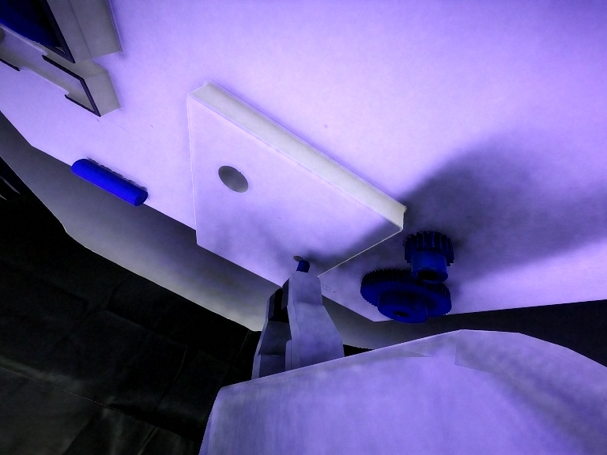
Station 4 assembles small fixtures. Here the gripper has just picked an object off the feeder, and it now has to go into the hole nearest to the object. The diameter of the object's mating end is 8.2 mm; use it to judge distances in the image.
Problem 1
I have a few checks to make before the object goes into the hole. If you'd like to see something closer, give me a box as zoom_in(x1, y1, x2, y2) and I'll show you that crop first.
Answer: zoom_in(240, 210, 340, 310)
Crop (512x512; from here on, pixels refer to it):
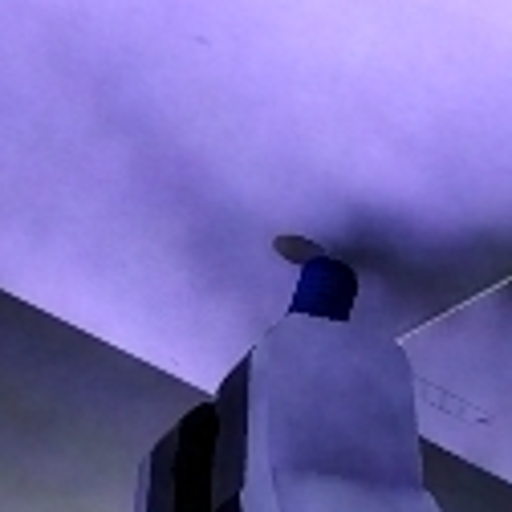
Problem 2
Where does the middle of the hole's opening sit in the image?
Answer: [302, 253]
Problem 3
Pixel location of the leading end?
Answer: [331, 276]
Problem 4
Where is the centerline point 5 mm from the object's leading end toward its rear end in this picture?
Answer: [321, 304]
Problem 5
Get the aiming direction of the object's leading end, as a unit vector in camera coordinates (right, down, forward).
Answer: [0.26, -0.64, 0.72]
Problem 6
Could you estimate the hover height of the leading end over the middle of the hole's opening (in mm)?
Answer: 3.6
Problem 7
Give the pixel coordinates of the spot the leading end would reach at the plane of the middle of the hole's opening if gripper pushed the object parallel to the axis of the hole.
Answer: [339, 254]
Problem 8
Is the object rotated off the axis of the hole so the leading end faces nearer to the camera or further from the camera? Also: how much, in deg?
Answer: 11° further
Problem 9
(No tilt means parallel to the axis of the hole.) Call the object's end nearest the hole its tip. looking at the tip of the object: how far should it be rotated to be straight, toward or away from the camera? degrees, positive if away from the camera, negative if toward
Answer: -11°
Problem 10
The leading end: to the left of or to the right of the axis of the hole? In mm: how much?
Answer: 5.0 mm right
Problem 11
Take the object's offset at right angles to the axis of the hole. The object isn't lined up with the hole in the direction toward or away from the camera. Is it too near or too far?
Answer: Too near
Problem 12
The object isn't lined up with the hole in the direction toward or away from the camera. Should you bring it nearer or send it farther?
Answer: Farther
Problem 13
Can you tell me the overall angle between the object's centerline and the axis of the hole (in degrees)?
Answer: 11
